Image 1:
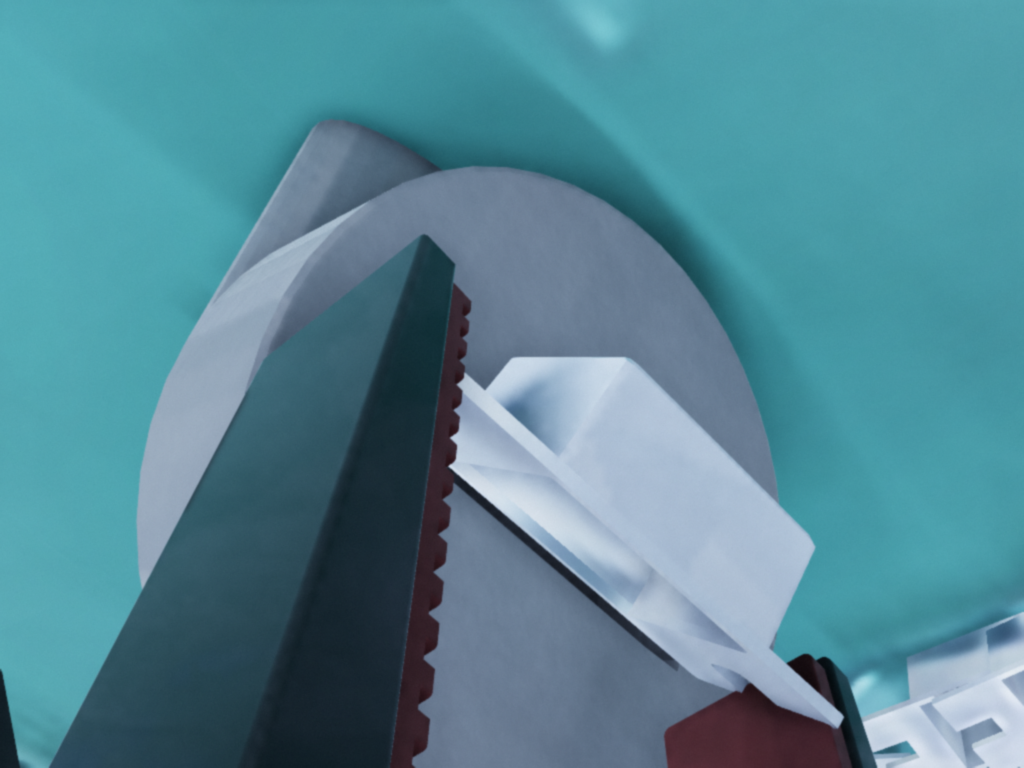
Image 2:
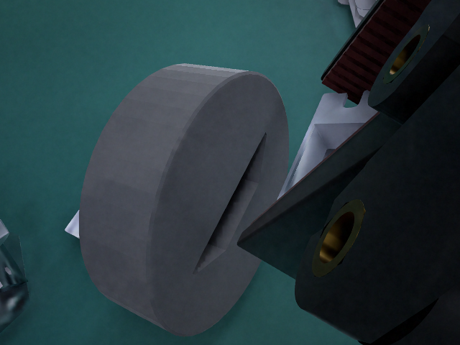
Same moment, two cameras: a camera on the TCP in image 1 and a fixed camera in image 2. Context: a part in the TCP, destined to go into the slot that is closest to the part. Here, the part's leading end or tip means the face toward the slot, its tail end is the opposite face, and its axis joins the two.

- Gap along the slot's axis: 21.5 mm
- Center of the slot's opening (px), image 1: (560, 509)

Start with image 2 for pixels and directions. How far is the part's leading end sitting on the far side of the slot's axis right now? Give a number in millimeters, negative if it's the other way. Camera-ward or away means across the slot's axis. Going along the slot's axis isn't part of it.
-3.1

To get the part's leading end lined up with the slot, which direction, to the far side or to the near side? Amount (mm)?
3.1 mm to the far side
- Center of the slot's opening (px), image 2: (237, 206)

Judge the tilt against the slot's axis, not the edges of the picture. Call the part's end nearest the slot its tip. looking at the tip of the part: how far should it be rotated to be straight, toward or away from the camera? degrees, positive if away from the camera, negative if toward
-10.6°

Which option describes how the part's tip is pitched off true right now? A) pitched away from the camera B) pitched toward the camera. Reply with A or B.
A
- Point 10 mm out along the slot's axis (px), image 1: (610, 501)
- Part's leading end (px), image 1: (563, 492)

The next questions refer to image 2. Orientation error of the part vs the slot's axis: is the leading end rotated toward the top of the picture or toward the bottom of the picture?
Down

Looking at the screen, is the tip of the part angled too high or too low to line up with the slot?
Too low
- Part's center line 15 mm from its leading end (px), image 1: (643, 499)
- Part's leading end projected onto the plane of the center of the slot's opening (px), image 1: (453, 510)
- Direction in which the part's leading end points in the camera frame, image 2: [-0.79, -0.09, 0.61]
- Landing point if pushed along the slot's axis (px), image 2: (247, 157)
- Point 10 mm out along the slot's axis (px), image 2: (261, 213)
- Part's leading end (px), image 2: (301, 170)
